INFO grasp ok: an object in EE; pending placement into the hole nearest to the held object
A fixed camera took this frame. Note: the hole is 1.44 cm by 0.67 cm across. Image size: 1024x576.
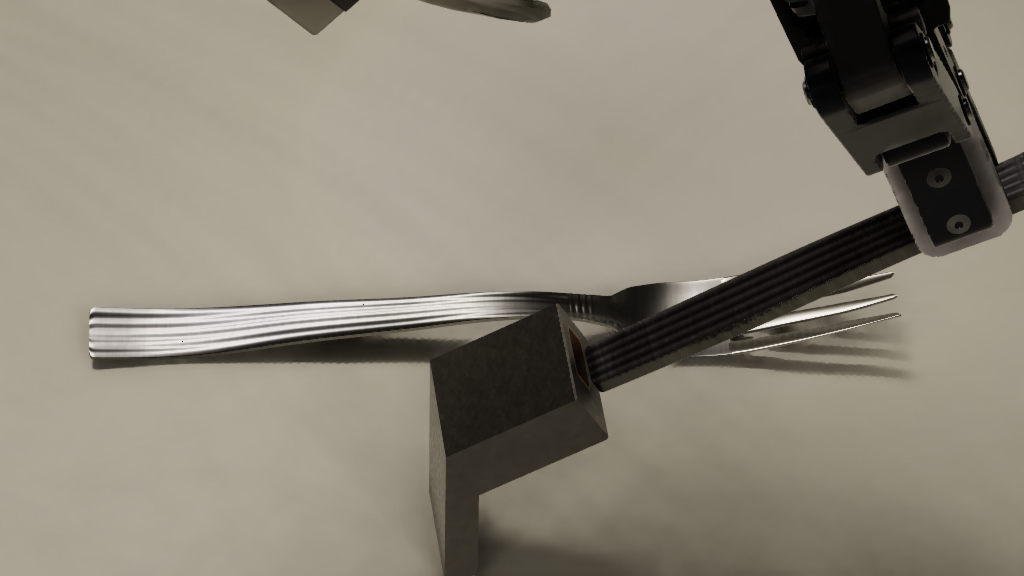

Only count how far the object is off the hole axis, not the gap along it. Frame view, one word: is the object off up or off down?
down
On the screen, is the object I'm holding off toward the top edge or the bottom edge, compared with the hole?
bottom
